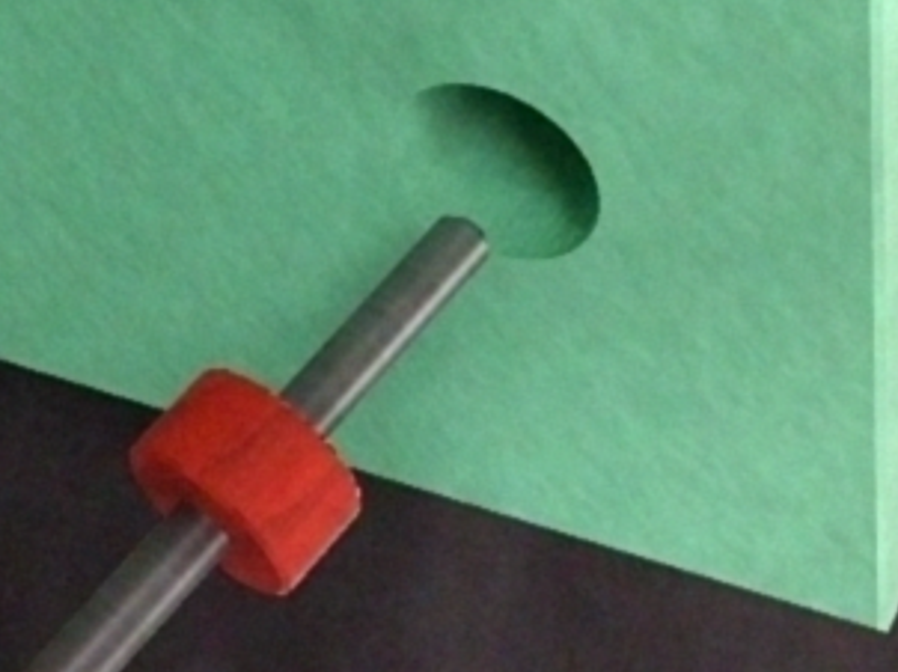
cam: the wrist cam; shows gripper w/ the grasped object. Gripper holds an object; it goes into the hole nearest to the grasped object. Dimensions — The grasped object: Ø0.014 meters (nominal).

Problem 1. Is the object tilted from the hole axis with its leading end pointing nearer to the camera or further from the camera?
Nearer

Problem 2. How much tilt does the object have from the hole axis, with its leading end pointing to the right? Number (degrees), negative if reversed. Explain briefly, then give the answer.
Leading end at (470, 230)
30 mm back along its center line: (194, 535)
If it were straight, that would be at (256, 538)
The difference has a component of 53.7 px to the left
At about 15.75 px/mm, that's 53.7 / 15.75 = 3.4 mm
Its tail end leans asin(3.4 / 30) = 7° that way, so its leading end points to the right
Answer: 7

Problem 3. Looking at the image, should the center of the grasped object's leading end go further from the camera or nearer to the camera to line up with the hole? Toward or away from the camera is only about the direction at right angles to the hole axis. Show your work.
Leading end at (470, 230), hole at (491, 174)
Gap along the axis ≈ 7.6 mm
Pushed straight in, it lands at (517, 163)
Its miss has a component of 23.0 px nearer to the camera
Scale that way ≈ 9.1 px/mm
Offset = 23.0 / 9.1 = 2.5 mm
Answer: Further

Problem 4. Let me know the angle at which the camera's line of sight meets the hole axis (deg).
49°

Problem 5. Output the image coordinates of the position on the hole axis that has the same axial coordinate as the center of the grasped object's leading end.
(445, 240)
